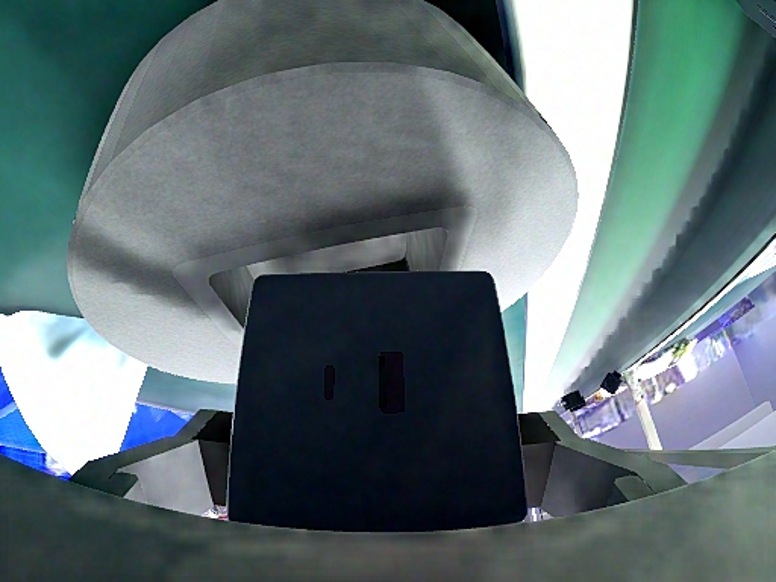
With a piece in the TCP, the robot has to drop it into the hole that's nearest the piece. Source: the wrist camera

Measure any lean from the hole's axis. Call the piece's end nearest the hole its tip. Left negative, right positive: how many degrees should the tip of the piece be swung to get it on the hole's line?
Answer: -12°
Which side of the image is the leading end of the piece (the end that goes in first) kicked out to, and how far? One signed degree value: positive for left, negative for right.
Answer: -12°
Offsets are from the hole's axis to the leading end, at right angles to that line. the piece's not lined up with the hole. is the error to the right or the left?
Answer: to the right
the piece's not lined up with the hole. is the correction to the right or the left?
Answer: to the left
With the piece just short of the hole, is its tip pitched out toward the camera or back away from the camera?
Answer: Back away from the camera
